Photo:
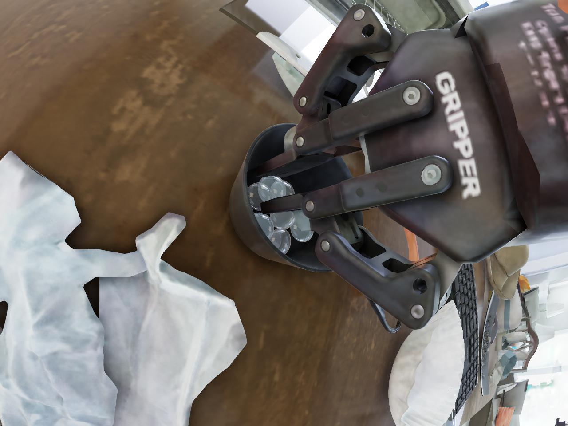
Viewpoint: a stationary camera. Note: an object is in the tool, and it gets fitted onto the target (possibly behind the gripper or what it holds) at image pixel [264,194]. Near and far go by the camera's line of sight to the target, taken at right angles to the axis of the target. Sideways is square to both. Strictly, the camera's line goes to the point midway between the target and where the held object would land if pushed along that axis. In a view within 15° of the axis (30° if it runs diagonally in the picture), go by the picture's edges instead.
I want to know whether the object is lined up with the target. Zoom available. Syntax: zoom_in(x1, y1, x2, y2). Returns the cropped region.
zoom_in(210, 130, 310, 230)
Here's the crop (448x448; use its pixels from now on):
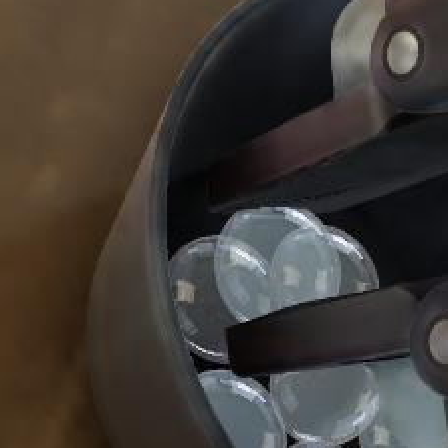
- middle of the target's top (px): (243, 287)
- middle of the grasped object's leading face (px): (265, 272)
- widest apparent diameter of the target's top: 80 px
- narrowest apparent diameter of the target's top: 64 px
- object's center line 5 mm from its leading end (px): (285, 266)
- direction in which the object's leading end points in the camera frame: [-0.59, 0.11, 0.80]
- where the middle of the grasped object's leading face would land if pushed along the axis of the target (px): (245, 284)
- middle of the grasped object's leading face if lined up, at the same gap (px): (262, 275)

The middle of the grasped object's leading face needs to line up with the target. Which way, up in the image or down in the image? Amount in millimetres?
down, 0.2 mm

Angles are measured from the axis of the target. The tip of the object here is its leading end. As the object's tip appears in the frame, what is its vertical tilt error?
Tip tilted up

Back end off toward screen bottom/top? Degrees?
Toward screen bottom, 7°

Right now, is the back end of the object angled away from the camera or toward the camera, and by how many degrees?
Toward the camera, 4 degrees

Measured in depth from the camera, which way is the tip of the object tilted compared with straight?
Away from the camera

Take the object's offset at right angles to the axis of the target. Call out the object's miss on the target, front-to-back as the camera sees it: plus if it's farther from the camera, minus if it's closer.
+0.6 mm

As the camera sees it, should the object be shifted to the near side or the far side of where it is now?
the near side
